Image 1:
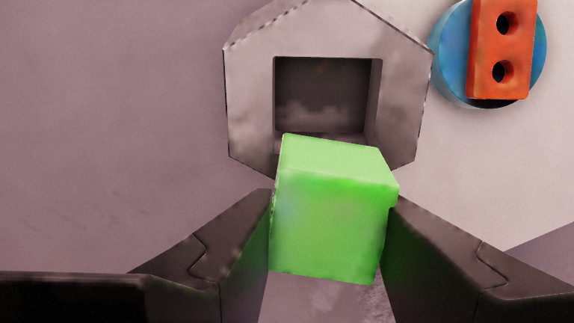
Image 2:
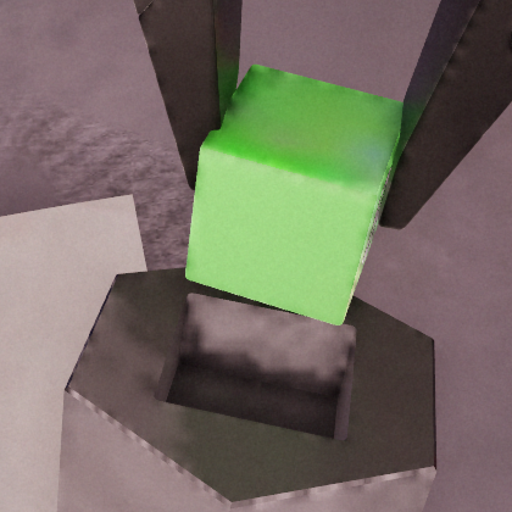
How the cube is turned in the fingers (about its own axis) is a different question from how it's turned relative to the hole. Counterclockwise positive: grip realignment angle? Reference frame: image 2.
+8°
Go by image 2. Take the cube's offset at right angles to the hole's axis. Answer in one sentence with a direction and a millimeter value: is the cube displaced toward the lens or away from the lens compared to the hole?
It is displaced 19.6 mm away from the lens.
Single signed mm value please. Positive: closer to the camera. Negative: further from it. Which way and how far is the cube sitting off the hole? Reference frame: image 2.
-19.6
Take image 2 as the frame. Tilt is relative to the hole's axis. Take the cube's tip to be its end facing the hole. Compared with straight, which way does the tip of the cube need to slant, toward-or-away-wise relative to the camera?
Toward the camera
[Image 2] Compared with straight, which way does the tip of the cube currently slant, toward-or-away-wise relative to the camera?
Away from the camera
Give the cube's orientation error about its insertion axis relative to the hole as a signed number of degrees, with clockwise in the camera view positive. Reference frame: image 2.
8°
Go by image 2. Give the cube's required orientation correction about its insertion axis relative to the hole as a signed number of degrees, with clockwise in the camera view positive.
-8°
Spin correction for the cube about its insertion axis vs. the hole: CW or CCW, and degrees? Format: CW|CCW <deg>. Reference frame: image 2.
CCW 8
